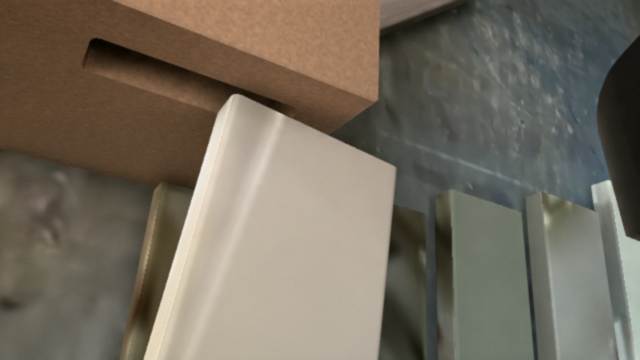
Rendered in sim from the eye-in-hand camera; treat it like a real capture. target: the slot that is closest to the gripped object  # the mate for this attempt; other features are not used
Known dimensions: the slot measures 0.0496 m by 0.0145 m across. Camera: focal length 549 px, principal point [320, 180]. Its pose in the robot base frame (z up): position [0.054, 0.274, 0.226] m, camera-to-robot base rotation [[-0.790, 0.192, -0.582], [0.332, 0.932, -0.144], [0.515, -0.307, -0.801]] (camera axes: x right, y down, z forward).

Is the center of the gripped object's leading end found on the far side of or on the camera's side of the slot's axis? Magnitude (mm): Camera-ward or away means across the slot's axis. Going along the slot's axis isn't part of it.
9.0 mm to the far side
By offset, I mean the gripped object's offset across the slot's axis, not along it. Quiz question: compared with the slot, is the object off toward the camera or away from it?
Away from it
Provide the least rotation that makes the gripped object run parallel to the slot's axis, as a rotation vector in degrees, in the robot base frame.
[-3, 1, 8]
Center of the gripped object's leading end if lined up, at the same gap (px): [192, 109]
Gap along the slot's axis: 5.3 mm
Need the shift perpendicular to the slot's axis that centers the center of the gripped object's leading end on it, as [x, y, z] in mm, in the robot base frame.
[27.2, -13.6, -2.3]
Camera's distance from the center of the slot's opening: 13.5 cm
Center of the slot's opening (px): [195, 90]
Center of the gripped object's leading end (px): [310, 142]
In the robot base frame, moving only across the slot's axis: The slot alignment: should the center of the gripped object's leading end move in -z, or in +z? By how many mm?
2.3 mm -z
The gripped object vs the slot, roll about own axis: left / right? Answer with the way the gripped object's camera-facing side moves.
Left
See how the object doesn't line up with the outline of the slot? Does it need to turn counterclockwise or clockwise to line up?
clockwise
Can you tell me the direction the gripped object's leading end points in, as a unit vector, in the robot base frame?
[-0.57, -0.82, -0.05]
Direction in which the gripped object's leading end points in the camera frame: [0.15, -0.86, 0.49]
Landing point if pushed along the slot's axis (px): [311, 123]
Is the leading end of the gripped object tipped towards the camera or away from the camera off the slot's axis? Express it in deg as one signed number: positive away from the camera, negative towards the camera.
+6
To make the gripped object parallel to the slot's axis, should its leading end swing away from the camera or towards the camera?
Towards
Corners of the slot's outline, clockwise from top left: [91, 35], [301, 109], [275, 131], [79, 68]
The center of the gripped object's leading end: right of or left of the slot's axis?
Right
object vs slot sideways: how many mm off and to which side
29.2 mm, right
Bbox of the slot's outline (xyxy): [79, 35, 301, 131]
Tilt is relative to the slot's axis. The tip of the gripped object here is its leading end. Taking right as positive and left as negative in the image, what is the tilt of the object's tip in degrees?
6°
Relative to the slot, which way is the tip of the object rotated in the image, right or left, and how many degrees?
Right, 6 degrees
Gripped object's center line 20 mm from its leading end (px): [296, 212]
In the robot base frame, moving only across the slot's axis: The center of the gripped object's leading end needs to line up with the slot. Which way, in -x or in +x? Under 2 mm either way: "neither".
+x
